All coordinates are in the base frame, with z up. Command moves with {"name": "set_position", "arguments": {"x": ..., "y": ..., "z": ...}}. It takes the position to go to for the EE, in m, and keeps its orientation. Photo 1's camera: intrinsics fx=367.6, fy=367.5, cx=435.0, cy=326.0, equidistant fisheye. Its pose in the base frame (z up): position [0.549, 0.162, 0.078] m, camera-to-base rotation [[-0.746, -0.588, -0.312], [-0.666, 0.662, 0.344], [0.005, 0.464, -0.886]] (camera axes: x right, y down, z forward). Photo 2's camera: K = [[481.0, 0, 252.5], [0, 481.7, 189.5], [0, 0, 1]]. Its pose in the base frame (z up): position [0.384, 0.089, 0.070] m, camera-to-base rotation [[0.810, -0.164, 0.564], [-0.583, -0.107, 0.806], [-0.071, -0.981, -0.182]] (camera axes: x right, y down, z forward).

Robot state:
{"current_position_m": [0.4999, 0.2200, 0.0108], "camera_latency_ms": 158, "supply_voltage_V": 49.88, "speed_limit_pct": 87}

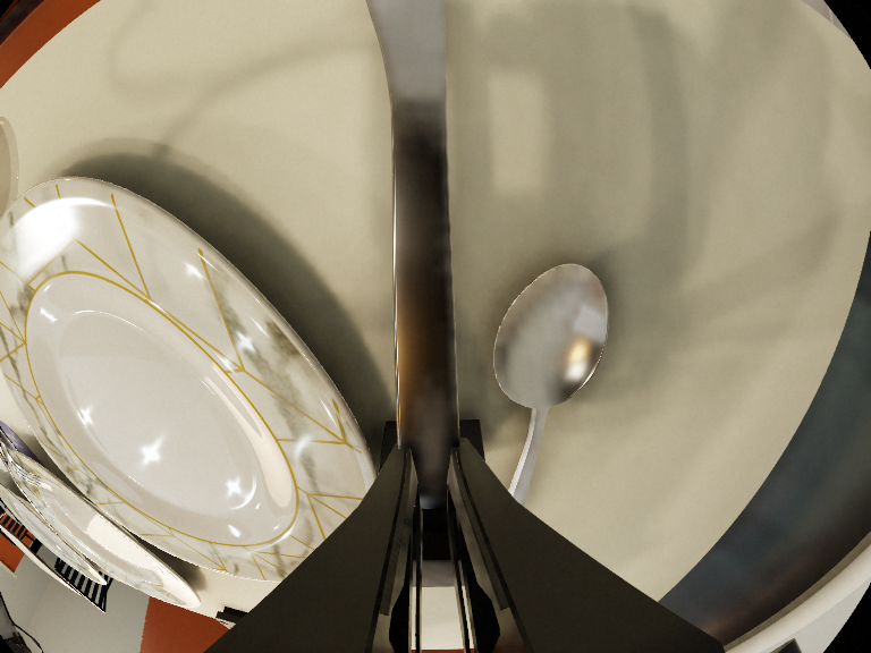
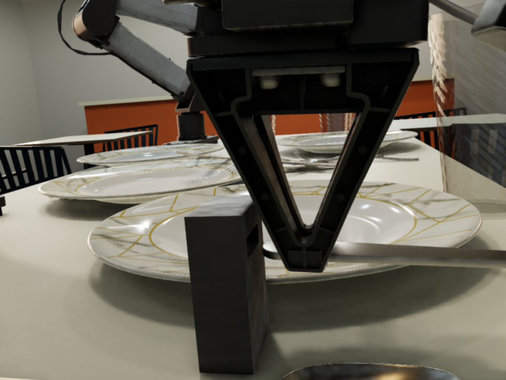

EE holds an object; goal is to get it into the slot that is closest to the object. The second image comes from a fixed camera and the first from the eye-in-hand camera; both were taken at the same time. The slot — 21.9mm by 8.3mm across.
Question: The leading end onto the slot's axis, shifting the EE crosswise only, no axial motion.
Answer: {"name": "set_position", "arguments": {"x": 0.4985, "y": 0.2187, "z": 0.0146}}
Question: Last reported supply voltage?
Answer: 49.88 V
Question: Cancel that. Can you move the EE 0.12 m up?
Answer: {"name": "set_position", "arguments": {"x": 0.4999, "y": 0.2200, "z": 0.1308}}
